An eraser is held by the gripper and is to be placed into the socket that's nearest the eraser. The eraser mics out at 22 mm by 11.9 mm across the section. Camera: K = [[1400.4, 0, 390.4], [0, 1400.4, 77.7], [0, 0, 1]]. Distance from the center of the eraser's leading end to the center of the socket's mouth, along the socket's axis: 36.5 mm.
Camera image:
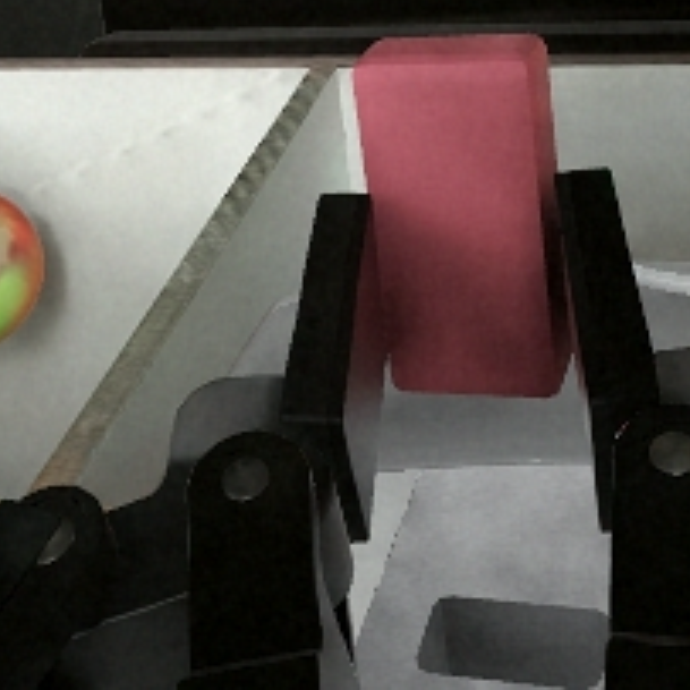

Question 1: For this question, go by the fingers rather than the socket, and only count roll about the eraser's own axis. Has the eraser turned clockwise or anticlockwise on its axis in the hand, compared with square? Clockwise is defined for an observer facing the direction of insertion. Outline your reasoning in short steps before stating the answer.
Across its leading end, its midline runs from [402, 373] to [568, 380]
Square in the fingers, that would run from [399, 382] to [569, 371]
So it's rolled about 12° clockwise
So: clockwise
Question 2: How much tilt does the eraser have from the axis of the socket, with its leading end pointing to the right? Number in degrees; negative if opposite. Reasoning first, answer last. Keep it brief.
Leading end at [483, 377]
30 mm back along its center line: [459, 156]
If it were straight, that would be at [461, 163]
The difference has a component of 0.9 px to the left
At about 8.34 px/mm, that's 0.9 / 8.34 = 0.1 mm
Its back end leans asin(0.1 / 30) = 0° that way
So: 0
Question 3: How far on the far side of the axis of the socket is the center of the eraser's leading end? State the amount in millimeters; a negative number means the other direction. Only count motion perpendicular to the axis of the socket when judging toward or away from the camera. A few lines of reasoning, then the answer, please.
Leading end at [483, 377], socket at [513, 640]
Gap along the axis ≈ 36.5 mm
Pushed straight in, it lands at [507, 605]
Its miss has a component of 35.9 px further from the camera
Scale that way ≈ 5.42 px/mm
Offset = 35.9 / 5.42 = 6.6 mm
So: 6.6
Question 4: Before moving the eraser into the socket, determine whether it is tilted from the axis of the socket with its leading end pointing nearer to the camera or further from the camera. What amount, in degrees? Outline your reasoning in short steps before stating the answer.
If it were straight, the eraser would be seen about 57° from end-on
It's seen about 61° from end-on
Its back end leans 61 - 57 = 4° further from the camera, so its leading end points nearer to the camera
So: nearer, 4 degrees
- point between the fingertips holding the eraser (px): [469, 230]
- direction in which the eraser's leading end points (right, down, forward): [0.12, 0.95, 0.29]
